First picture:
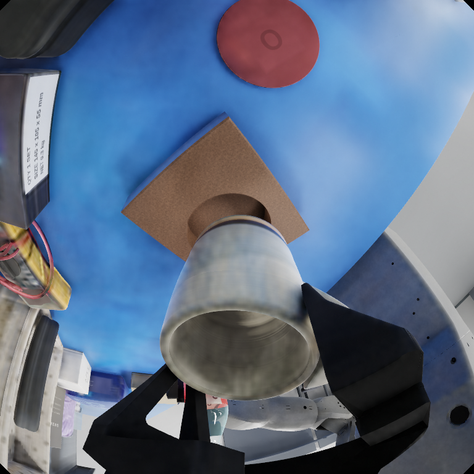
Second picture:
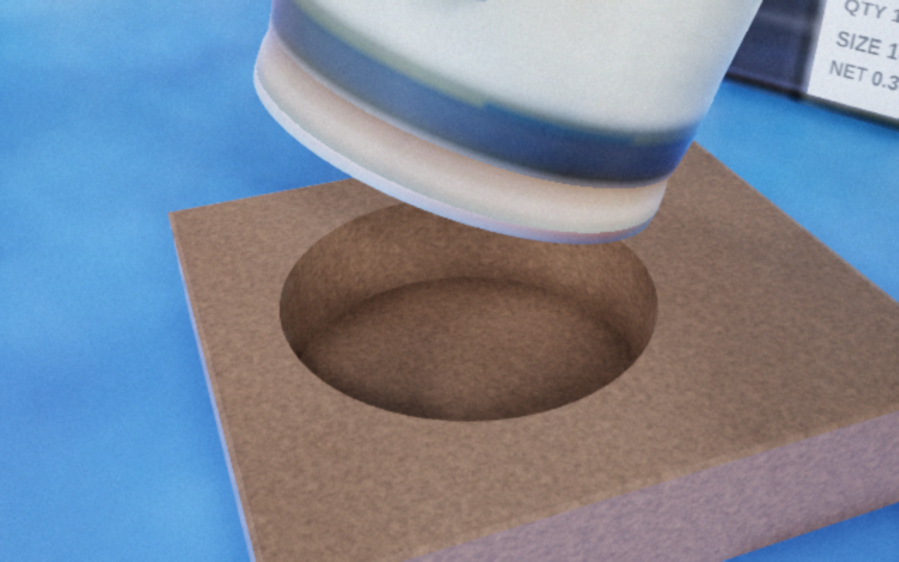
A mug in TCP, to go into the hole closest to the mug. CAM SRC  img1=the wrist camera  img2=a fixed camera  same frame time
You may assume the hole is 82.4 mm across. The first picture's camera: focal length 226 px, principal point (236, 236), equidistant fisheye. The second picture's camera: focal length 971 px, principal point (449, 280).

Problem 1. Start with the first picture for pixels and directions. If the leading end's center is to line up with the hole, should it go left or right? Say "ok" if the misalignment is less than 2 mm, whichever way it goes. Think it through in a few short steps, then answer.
Leading end at (240, 261), hole at (229, 231)
Gap along the axis ≈ 40.9 mm
Pushed straight in, it lands at (233, 231)
Its miss has a component of 4.2 px right
Scale that way ≈ 1.04 px/mm
Offset = 4.2 / 1.04 = 4.0 mm
Answer: Left
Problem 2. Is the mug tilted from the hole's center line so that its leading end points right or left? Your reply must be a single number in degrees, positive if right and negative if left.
+8
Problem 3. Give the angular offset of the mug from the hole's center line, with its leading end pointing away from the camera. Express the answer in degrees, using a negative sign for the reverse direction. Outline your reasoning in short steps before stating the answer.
If it were straight, the mug would be seen about 47° from end-on
It's seen about 28° from end-on
Its back end leans 47 - 28 = 19° towards the camera, so its leading end points away from the camera
Answer: +19
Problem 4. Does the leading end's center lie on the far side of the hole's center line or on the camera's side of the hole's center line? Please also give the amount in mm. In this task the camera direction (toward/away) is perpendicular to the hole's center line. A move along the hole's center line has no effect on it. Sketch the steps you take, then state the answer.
The first picture: leading end at (240, 261), hole at (229, 231)
The second picture: leading end at (460, 130), hole at (468, 290)
Let g be the gap along the axis, d the offset away from the first picture's camera, and s the offset to the right in the first picture
s ≈ 4.0 mm
In the first picture it looks 26.2 mm out along the axis: 0.62 g + 0.78 d - 0.01 s = 26.2
In the second picture it looks -1.5 mm across the axis (right is positive): -0.99 d - 0.11 s = -1.5
Solving: g = 41.0 mm, d = 1.1 mm
Answer: Far side, 1.1 mm
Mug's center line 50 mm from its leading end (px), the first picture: (239, 298)
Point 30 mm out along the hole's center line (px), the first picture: (234, 252)
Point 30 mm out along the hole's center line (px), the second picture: (468, 170)
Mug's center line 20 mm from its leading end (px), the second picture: (496, 32)
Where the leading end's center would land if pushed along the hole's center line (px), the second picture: (461, 301)
